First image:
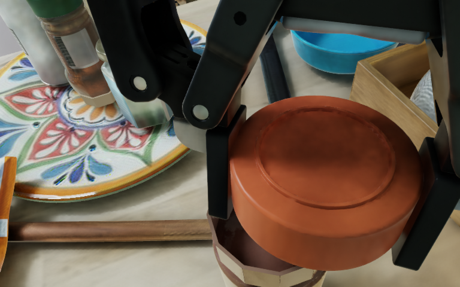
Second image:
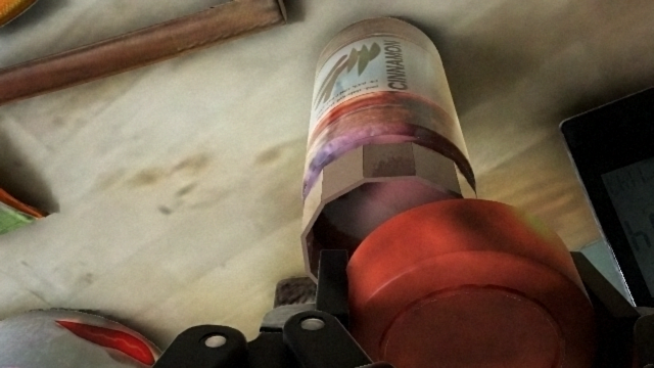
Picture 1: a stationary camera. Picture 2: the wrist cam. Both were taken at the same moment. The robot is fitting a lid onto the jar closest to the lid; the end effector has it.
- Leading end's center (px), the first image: (315, 189)
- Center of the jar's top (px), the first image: (271, 209)
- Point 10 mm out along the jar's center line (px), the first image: (271, 196)
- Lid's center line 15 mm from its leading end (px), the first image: (320, 161)
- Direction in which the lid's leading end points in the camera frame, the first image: [0.07, 0.68, 0.73]
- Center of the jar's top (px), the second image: (392, 251)
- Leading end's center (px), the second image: (456, 295)
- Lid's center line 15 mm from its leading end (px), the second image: (466, 338)
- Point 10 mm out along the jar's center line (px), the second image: (394, 276)
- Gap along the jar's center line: 18.1 mm
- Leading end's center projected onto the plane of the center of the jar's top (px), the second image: (447, 248)
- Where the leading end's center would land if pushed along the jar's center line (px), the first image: (310, 214)

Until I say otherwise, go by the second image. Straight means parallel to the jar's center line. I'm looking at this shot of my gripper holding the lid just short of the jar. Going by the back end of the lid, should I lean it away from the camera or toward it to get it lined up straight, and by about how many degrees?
Away from the camera, 4°

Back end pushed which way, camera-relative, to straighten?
Away from the camera.

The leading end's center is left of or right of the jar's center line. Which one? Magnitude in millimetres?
15.1 mm right
